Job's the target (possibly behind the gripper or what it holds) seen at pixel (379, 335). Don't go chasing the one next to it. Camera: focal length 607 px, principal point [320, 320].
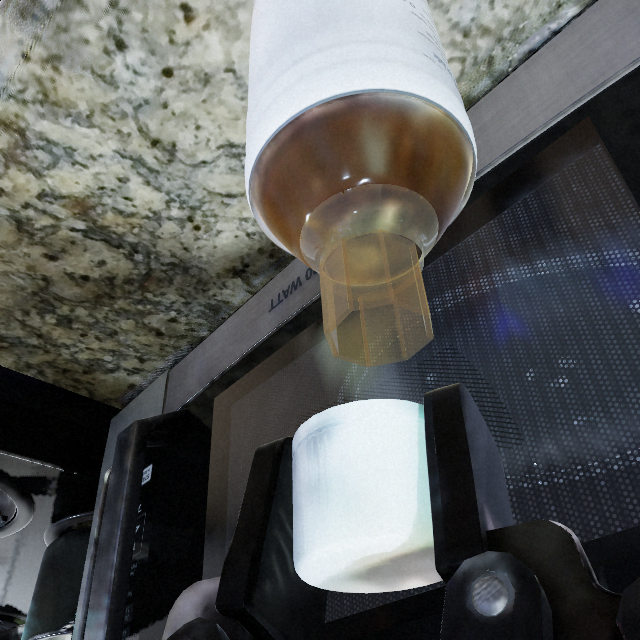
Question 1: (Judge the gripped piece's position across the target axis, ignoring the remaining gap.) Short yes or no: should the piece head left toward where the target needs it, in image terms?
No
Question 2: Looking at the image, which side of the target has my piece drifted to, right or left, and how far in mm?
Left, 4.6 mm
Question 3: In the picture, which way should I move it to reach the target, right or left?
right
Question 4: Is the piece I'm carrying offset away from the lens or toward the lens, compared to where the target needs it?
It's offset toward the lens.
